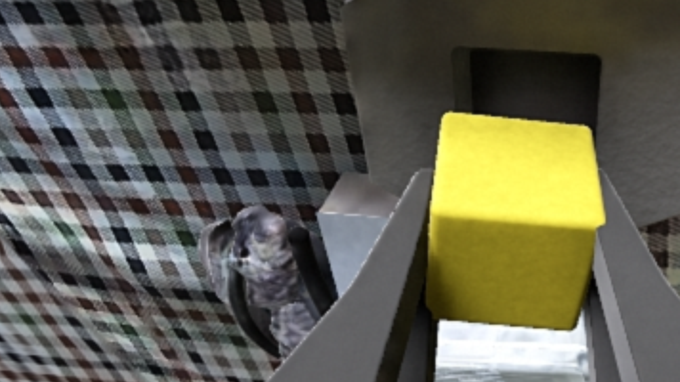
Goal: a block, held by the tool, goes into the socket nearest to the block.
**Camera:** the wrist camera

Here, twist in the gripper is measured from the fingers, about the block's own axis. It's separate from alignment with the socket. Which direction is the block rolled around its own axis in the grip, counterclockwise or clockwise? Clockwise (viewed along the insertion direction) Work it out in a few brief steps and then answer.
Across its leading end, its midline runs from [439, 166] to [578, 180]
Square in the fingers, that would run from [439, 174] to [580, 173]
So it's rolled about 8° clockwise
Answer: Clockwise

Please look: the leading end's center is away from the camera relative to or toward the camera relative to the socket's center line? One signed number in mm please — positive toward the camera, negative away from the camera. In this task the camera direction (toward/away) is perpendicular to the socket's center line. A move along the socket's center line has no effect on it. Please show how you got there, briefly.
Leading end at [509, 173], socket at [525, 116]
Gap along the axis ≈ 18.3 mm
Pushed straight in, it lands at [523, 124]
Its miss has a component of 8.6 px away from the camera
Scale that way ≈ 3.98 px/mm
Offset = 8.6 / 3.98 = 2.2 mm
Answer: -2.2

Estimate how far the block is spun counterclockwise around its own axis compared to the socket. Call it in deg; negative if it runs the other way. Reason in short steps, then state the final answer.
Across its leading end, its midline runs from [439, 166] to [578, 180]
Matched to the socket, that would run from [439, 174] to [580, 173]
So it's rolled about 8° clockwise
Answer: -8

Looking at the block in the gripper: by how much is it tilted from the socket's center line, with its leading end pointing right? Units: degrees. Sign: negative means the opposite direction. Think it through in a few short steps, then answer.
Leading end at [509, 173]
20 mm back along its center line: [508, 247]
If it were straight, that would be at [490, 241]
The difference has a component of 18.9 px right
At about 5.83 px/mm, that's 18.9 / 5.83 = 3.2 mm
Its back end leans asin(3.2 / 20) = 9° that way, so its leading end points left
Answer: -9
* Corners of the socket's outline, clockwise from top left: [450, 45], [602, 54], [592, 179], [459, 168]
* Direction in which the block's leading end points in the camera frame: [0.02, -0.66, 0.75]
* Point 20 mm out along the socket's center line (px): [509, 170]
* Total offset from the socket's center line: 2.2 mm
